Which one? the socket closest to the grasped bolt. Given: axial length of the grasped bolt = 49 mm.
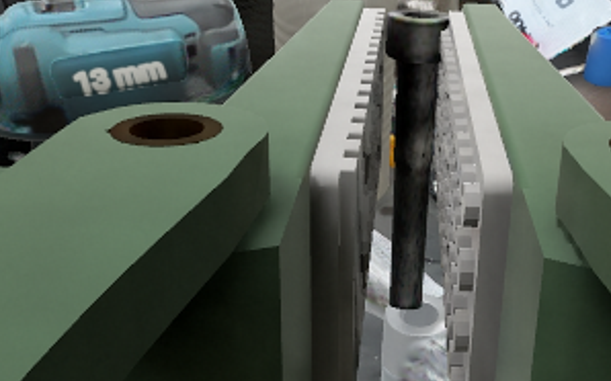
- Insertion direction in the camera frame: [-0.04, 0.83, 0.56]
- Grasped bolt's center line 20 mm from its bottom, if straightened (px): (412, 205)
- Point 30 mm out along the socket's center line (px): (431, 161)
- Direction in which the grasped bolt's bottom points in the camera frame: [-0.03, 0.86, 0.51]
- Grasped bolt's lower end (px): (405, 306)
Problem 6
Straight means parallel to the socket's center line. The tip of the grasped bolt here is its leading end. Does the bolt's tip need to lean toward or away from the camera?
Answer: It needs to lean away from the camera.
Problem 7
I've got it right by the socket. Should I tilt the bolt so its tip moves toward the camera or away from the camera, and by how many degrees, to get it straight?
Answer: Tip away from the camera, 4°
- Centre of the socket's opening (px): (419, 313)
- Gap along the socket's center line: 3.6 mm
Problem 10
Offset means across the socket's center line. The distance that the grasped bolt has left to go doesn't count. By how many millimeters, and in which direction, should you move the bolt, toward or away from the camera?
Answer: 2.9 mm away from the camera
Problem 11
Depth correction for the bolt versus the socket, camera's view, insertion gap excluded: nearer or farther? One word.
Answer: farther
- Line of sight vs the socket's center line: 50°
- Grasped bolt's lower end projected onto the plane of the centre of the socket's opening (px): (404, 323)
